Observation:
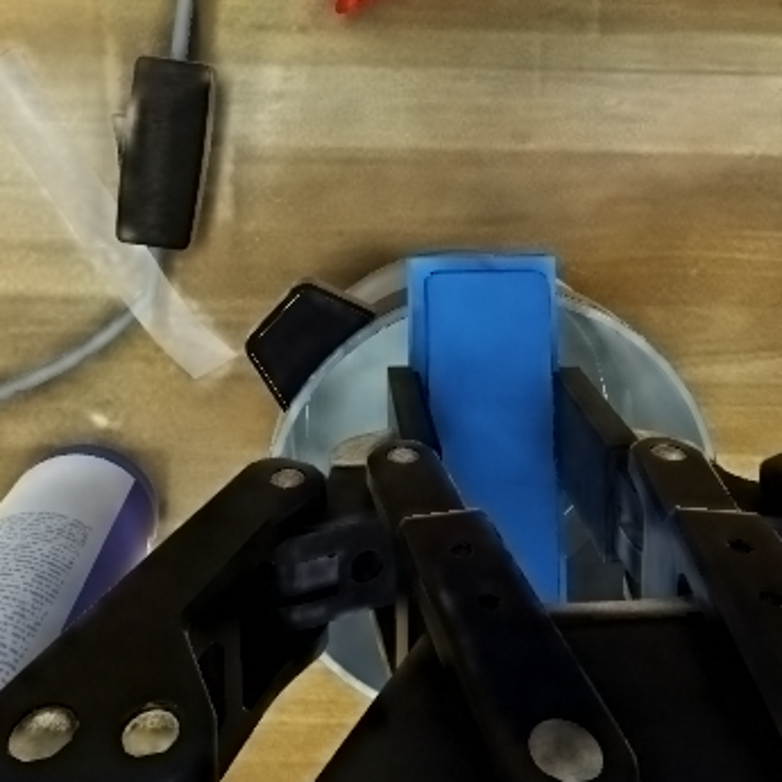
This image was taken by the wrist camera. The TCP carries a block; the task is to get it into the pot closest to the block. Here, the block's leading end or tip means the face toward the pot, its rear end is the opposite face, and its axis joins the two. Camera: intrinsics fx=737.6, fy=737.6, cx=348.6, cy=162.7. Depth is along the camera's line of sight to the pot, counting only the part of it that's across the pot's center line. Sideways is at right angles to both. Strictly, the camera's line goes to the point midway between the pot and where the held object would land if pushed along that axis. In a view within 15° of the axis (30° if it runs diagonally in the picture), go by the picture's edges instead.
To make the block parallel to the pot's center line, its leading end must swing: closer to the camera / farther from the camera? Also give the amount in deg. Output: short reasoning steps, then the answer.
If it were straight, the block would be seen about 31° from end-on
It's seen about 21° from end-on
Its rear end leans 31 - 21 = 10° closer to the camera, so its leading end points farther from the camera
Final answer: closer, 10°
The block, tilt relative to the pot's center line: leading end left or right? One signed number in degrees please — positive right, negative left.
-4
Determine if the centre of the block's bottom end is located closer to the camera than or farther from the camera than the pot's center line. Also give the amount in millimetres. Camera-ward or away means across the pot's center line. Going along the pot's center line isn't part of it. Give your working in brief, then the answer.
Leading end at (480, 468), pot at (491, 514)
Gap along the axis ≈ 28.7 mm
Pushed straight in, it lands at (458, 412)
Its miss has a component of 107.8 px closer to the camera
Scale that way ≈ 3.55 px/mm
Offset = 107.8 / 3.55 = 30.4 mm
Final answer: closer, 30.4 mm
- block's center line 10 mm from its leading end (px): (489, 484)
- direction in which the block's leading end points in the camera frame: [-0.02, 0.08, 1.00]
